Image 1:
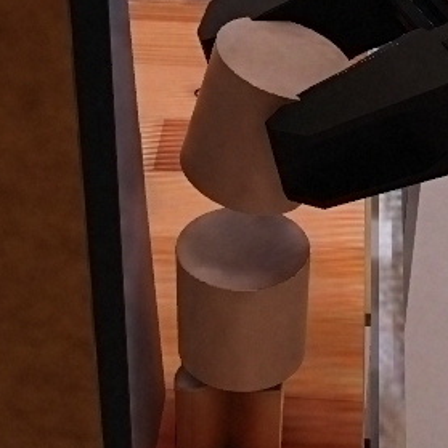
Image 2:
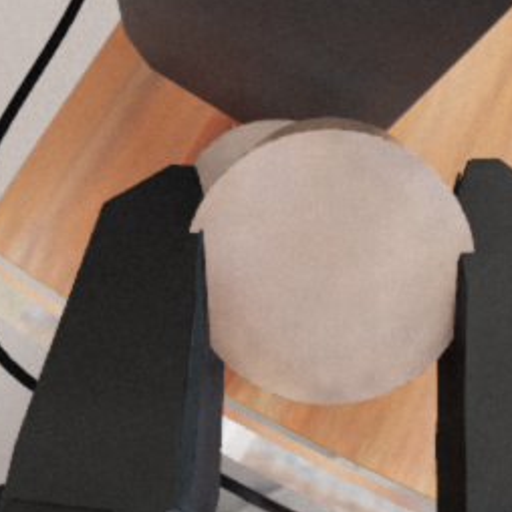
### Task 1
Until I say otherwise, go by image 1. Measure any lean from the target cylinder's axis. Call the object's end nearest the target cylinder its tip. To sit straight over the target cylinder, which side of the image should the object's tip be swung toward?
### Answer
Right

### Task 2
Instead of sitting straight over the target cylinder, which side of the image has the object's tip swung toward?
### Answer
Left

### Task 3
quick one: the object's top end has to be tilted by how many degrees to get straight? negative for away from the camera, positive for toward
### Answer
-2°

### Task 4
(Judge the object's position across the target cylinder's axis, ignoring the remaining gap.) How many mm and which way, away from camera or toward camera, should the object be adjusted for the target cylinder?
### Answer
5.6 mm toward the camera.
